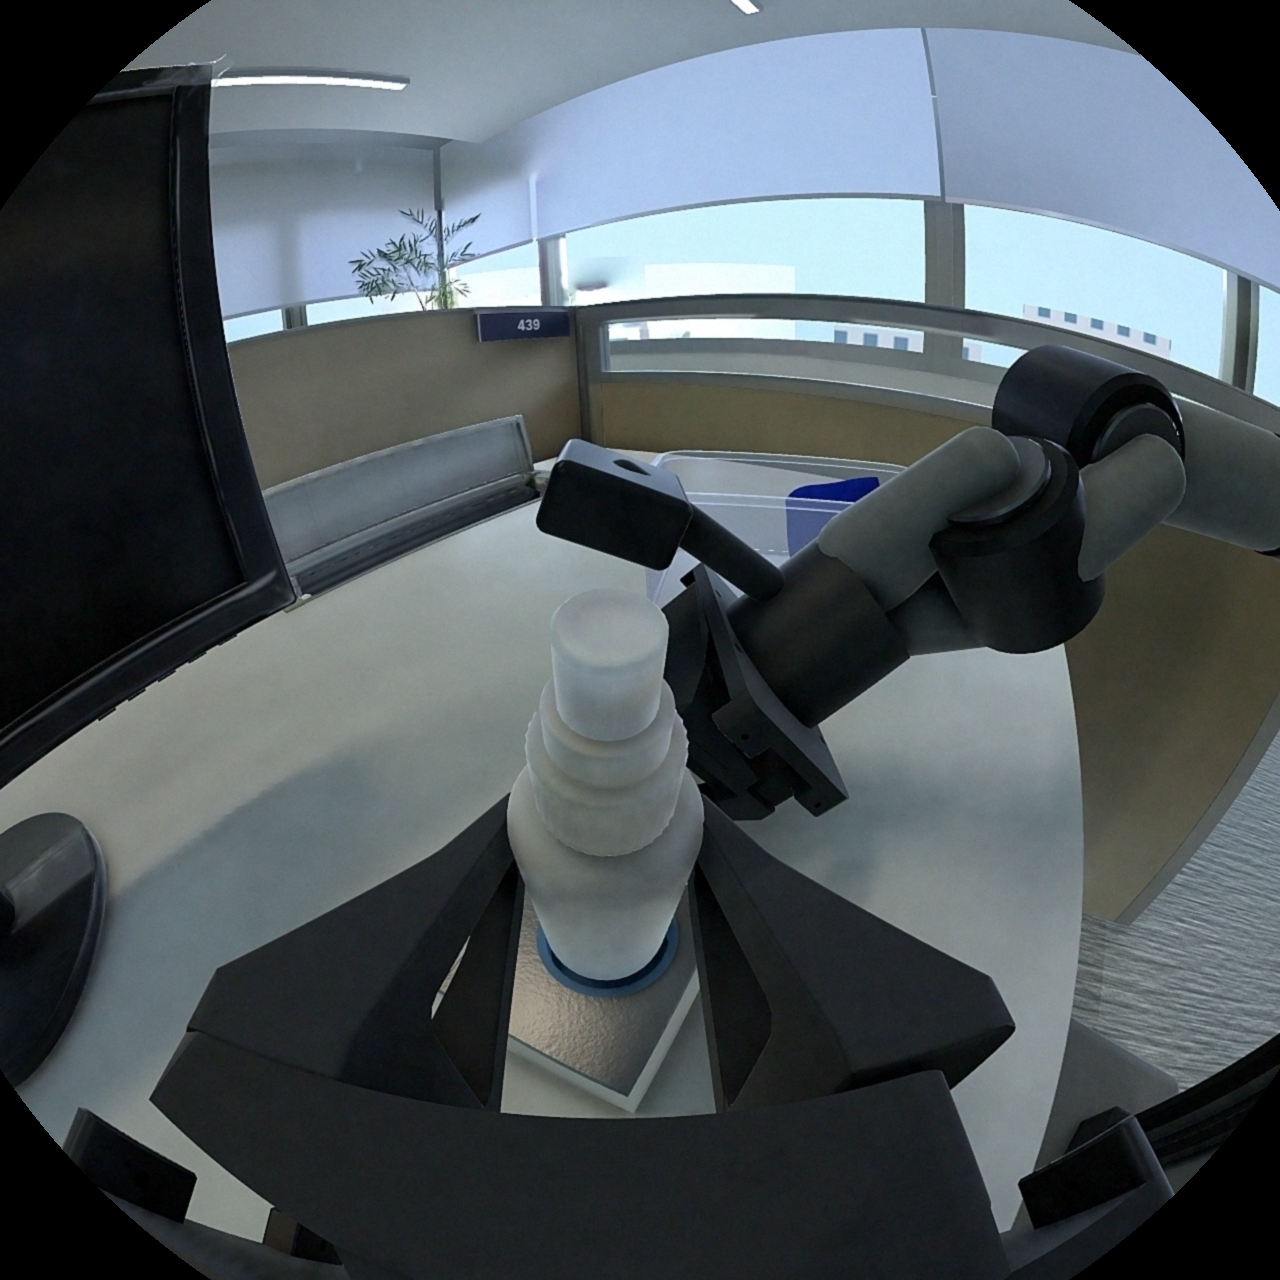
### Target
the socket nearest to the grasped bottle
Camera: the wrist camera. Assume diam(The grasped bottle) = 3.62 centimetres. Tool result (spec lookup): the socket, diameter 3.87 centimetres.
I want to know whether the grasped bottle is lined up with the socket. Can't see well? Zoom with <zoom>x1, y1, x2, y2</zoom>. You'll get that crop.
<zoom>350, 540, 960, 1150</zoom>
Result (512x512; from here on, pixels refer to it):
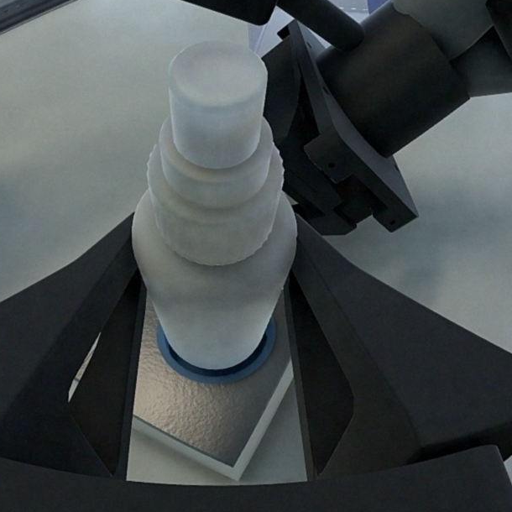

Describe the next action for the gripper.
Tilt the grasped bottle's back end 3° to the left and 14° away from the viewer, pivoting on its bottom. Then slide it straight in.

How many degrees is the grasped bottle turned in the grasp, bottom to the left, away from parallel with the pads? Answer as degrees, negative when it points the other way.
1

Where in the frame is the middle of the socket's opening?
(215,330)

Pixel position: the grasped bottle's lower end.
(213,323)

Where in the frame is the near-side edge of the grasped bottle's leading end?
(222,369)

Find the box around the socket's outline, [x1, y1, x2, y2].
[164, 288, 267, 376]

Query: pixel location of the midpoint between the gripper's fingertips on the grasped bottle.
(215,231)

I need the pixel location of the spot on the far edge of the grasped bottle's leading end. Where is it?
(206,279)

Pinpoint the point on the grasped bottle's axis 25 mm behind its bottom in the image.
(213,302)

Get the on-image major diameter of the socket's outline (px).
104 px

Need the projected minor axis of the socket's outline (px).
88 px

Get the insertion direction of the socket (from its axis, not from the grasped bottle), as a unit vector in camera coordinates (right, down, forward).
[0.04, 0.85, 0.52]

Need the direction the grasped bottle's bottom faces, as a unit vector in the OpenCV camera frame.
[-0.06, 0.72, 0.69]

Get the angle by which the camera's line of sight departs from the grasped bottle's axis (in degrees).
15°

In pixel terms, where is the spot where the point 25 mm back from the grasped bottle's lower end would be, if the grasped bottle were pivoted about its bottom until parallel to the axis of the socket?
(207,287)

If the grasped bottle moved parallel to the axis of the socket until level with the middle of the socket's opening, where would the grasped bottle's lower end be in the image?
(215,330)
